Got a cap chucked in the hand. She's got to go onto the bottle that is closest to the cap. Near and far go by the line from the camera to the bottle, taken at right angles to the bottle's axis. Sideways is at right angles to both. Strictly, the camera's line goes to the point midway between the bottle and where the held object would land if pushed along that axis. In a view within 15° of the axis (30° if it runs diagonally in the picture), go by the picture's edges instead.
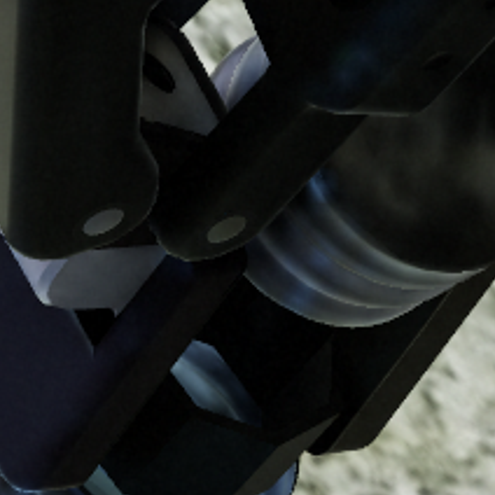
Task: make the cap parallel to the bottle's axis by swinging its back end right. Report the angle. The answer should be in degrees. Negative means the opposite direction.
-12

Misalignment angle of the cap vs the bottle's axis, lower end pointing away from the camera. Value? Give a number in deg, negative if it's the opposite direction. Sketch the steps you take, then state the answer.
Lower end at [319, 179]
10 mm back along its center line: [379, 145]
If it were straight, that would be at [370, 123]
The difference has a component of 8.5 px towards the camera
At about 7.58 px/mm, that's 8.5 / 7.58 = 1.1 mm
Its back end leans asin(1.1 / 10) = 6° that way, so its lower end points away from the camera
=> 6

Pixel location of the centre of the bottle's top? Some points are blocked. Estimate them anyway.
[240, 336]

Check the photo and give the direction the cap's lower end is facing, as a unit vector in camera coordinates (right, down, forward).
[-0.57, 0.29, 0.77]

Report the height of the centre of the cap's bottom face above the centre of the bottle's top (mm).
24.5

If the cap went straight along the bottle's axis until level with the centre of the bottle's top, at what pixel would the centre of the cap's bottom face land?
[200, 314]

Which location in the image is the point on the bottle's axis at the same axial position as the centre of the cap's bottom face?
[360, 202]
